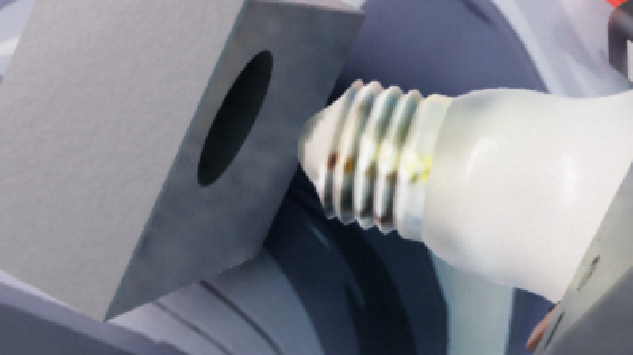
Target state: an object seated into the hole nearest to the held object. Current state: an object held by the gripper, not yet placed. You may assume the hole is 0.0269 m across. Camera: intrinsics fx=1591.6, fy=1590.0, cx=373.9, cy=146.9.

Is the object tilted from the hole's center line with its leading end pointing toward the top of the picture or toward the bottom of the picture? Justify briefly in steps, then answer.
Leading end at [303, 140]
50 mm back along its center line: [581, 201]
If it were straight, that would be at [559, 265]
The difference has a component of 67.4 px toward the top of the picture
At about 5.82 px/mm, that's 67.4 / 5.82 = 11.6 mm
Its rear end leans asin(11.6 / 50) = 13° that way, so its leading end points toward the bottom of the picture
=> down
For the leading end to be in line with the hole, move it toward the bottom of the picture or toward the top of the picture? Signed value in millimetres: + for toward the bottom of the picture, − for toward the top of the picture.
1.8
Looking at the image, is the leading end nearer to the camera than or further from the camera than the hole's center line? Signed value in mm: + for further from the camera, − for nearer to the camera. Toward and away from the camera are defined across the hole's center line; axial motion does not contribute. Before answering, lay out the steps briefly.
Leading end at [303, 140], hole at [236, 118]
Gap along the axis ≈ 12.4 mm
Pushed straight in, it lands at [242, 110]
Its miss has a component of 2.0 px further from the camera
Scale that way ≈ 1.4 px/mm
Offset = 2.0 / 1.4 = 1.4 mm
=> 1.4
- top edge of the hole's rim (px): [269, 50]
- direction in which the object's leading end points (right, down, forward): [-0.96, -0.21, 0.18]
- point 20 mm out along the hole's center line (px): [335, 167]
